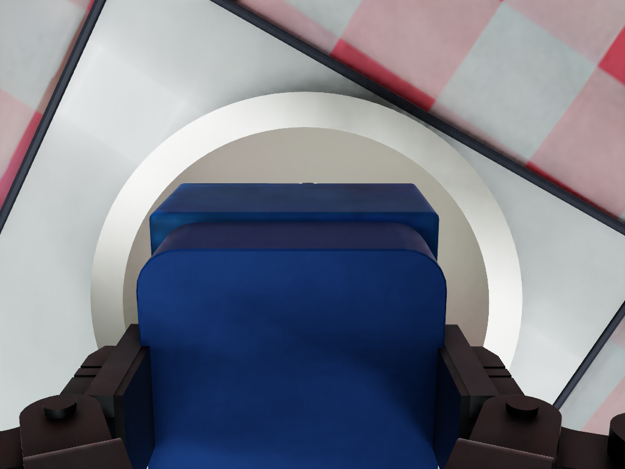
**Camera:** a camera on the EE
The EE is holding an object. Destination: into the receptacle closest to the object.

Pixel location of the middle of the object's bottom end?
[298, 294]

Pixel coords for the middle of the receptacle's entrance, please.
[305, 311]

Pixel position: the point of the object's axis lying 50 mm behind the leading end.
[293, 374]

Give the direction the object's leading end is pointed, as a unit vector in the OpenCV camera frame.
[0.00, -0.25, 0.97]

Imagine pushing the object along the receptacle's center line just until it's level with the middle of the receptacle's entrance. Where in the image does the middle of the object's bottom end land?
[300, 270]

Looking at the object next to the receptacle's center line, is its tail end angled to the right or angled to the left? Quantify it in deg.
Right, 1°

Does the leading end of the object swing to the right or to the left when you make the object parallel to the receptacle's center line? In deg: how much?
Right, 1°

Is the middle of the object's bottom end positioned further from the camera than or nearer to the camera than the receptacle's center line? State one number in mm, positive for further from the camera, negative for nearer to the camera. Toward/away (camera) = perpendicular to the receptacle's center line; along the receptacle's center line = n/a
-13

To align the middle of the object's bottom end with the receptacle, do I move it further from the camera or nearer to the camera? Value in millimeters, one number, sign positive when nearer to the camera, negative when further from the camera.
-13

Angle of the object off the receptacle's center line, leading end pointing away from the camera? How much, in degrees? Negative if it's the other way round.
-1

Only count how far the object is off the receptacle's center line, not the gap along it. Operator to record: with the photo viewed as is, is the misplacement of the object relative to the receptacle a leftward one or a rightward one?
Leftward
